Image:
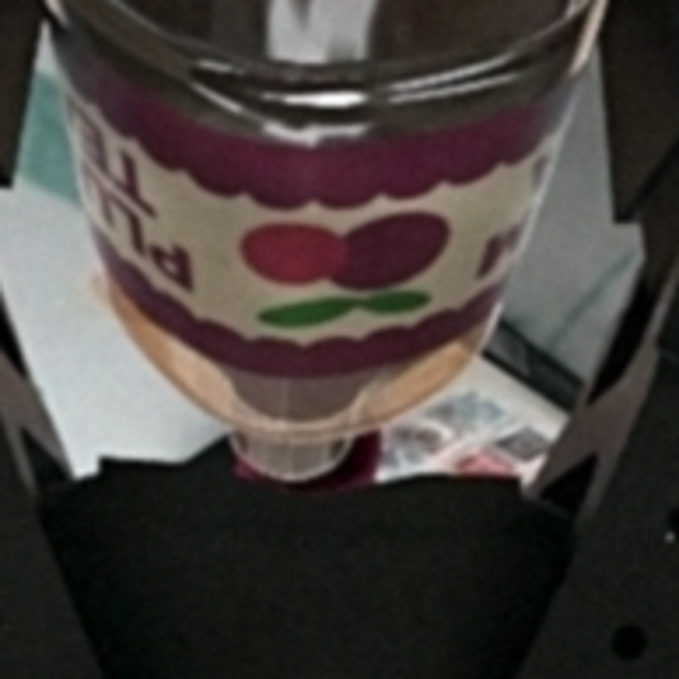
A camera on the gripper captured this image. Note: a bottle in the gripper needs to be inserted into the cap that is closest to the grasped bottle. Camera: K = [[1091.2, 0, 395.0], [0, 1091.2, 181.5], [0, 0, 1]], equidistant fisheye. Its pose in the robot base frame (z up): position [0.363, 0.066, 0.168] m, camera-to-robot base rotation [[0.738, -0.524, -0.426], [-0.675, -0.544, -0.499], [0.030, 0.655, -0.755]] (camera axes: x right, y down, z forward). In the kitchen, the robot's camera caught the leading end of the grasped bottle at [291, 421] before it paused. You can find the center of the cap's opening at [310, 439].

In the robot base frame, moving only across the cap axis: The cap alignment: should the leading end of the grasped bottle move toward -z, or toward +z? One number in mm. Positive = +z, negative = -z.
-3.4

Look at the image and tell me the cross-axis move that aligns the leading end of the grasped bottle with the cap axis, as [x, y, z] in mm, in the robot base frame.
[2.8, -3.3, -3.4]

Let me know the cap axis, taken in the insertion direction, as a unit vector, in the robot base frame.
[-0.76, -0.66, 0.01]

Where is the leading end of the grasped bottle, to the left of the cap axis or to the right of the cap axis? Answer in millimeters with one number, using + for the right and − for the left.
-4.2

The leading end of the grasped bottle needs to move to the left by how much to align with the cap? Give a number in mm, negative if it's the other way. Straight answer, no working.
-4.2

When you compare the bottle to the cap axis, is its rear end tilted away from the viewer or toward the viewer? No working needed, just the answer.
Toward

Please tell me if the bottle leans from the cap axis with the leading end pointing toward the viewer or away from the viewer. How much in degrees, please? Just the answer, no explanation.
12 degrees away

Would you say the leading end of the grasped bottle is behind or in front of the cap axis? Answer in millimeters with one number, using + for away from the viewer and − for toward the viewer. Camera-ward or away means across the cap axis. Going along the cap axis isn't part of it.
-3.6
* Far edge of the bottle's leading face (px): [296, 365]
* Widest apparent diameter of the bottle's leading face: 126 px
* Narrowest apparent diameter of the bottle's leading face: 112 px
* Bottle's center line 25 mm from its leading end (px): [295, 362]
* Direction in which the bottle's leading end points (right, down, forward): [-0.11, 0.61, 0.78]
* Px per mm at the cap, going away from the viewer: 3.8
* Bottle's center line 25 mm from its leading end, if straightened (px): [297, 339]
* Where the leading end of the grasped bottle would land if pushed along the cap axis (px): [289, 451]
